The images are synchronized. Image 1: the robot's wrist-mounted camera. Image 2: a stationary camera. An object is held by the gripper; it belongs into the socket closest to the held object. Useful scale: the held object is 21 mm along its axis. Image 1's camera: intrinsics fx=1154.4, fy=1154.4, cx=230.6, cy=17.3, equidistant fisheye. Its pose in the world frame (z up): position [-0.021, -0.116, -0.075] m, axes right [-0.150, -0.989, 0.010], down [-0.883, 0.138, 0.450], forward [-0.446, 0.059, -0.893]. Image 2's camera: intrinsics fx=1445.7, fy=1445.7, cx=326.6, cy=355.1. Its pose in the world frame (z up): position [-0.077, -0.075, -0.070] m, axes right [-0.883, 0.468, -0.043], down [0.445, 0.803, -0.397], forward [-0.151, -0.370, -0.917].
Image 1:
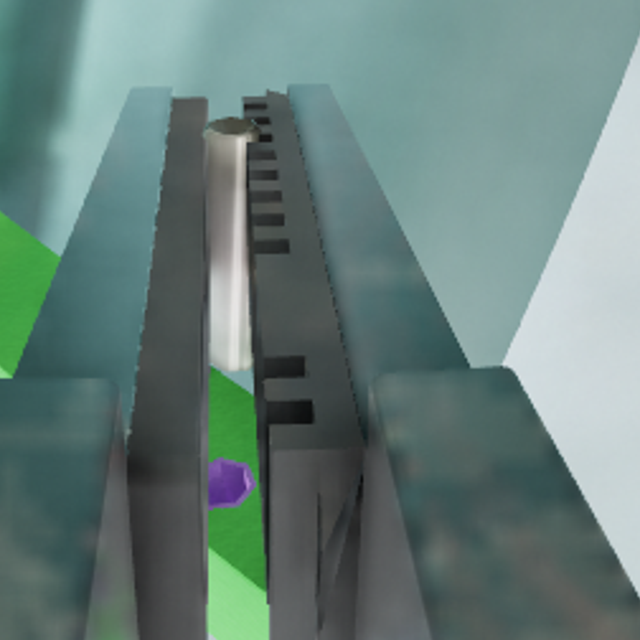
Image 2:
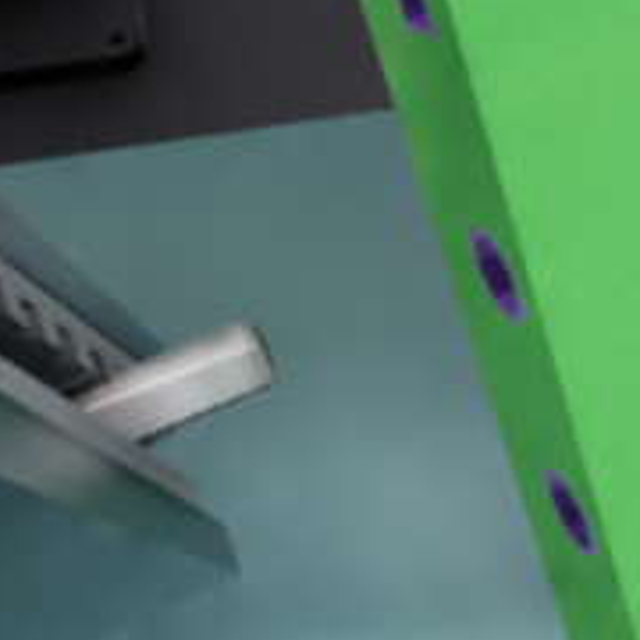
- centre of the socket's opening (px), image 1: [221, 483]
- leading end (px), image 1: [234, 359]
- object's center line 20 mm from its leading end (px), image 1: [231, 138]
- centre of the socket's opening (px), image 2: [496, 276]
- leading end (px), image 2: [265, 350]
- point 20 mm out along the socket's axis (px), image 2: [167, 426]
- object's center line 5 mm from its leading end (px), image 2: [185, 385]
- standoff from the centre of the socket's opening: 13.2 mm
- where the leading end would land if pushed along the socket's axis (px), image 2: [472, 257]
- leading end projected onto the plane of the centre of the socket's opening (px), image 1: [250, 462]
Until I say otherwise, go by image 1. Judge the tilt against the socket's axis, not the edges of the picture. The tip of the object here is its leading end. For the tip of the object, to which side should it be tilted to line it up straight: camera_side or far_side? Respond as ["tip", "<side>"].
["tip", "far_side"]
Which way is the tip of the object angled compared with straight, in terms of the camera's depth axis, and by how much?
Toward the camera, 9°
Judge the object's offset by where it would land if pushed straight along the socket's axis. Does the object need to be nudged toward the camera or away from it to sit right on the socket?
Toward it
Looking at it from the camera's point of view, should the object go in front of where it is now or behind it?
front
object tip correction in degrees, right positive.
7
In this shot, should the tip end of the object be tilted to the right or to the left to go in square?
It should be tilted to the right.
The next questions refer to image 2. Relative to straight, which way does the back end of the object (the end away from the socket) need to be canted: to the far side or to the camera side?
Camera side
